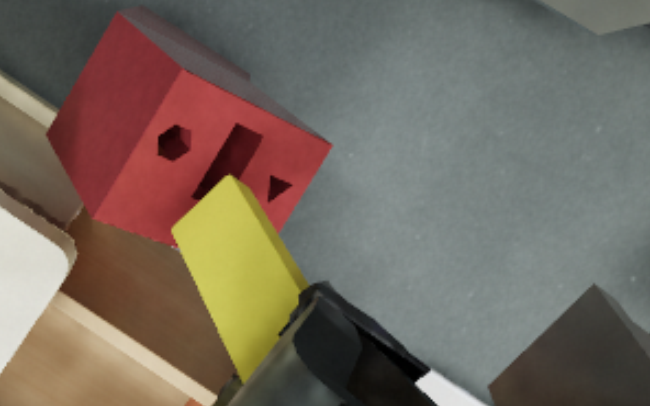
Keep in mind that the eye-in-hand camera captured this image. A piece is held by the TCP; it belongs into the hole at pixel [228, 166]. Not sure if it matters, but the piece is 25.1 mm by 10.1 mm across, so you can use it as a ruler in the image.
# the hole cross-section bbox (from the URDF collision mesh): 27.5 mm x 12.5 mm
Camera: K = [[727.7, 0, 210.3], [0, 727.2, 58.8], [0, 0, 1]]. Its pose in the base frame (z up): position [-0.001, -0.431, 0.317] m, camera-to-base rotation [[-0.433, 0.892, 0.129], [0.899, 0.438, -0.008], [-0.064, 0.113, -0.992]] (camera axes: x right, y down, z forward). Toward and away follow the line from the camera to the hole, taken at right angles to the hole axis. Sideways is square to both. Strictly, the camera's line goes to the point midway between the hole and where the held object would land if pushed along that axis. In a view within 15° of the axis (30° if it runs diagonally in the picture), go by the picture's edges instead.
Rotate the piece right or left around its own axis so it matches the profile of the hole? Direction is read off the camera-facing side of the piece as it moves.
left
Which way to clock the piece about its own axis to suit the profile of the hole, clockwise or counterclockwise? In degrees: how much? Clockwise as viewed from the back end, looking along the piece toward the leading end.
counterclockwise, 10°
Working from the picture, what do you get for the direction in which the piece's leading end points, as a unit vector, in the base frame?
[-0.22, -0.58, -0.79]
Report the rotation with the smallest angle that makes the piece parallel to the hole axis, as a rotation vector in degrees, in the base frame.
[4, -11, 7]
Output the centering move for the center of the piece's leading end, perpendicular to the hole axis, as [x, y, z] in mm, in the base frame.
[-10.8, 5.6, -3.5]
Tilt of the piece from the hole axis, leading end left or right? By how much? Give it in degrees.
right, 9°
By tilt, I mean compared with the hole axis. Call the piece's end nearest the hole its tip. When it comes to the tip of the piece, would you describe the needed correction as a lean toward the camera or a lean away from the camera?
Away
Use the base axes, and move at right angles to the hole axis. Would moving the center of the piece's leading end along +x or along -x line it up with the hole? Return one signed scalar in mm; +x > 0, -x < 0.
-10.8
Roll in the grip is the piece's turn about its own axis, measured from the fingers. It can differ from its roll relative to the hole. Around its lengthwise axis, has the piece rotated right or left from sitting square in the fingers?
right
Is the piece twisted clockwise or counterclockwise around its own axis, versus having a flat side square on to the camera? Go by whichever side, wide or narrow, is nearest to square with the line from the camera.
counterclockwise
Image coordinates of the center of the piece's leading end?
[209, 206]
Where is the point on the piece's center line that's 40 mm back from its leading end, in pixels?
[266, 312]
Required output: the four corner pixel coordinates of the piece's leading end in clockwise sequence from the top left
[169, 228], [229, 172], [247, 184], [189, 238]
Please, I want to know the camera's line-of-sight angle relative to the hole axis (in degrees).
39°
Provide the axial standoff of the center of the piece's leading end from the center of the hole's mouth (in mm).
9.1 mm
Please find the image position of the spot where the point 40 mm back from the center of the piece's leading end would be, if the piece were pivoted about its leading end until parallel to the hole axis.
[274, 284]
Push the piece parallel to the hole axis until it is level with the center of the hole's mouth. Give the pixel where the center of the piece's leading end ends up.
[196, 191]
